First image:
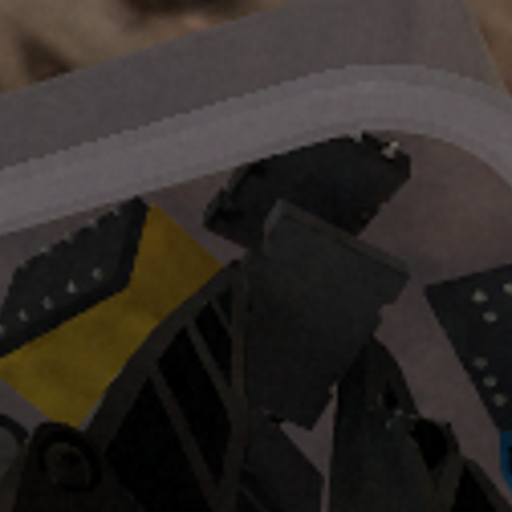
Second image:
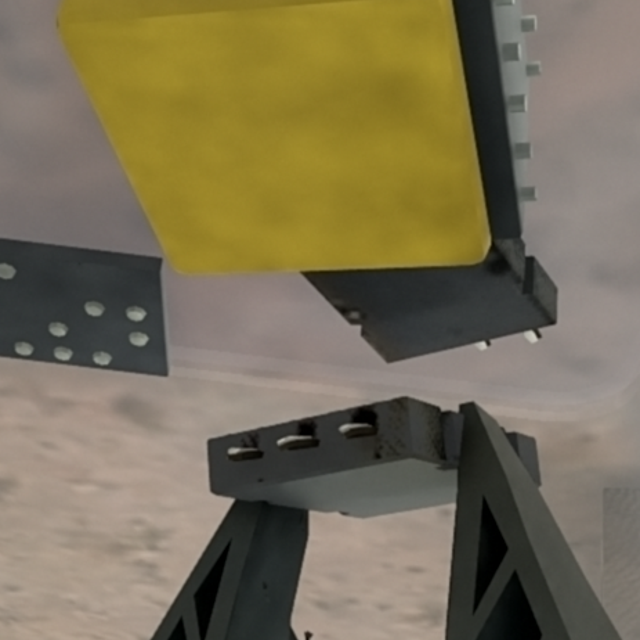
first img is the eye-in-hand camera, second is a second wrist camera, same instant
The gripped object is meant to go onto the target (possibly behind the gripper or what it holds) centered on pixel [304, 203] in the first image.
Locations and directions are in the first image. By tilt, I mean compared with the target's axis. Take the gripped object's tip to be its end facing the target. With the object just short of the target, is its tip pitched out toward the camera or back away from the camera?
Back away from the camera
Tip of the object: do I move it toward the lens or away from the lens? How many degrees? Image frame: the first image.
Toward the lens, 19°
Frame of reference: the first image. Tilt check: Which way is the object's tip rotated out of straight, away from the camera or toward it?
The tip is rotated 19° away from the camera.
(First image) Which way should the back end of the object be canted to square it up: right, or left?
It should be canted left.
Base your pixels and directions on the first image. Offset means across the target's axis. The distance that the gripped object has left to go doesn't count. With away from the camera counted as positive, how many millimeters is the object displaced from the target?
1.6 mm
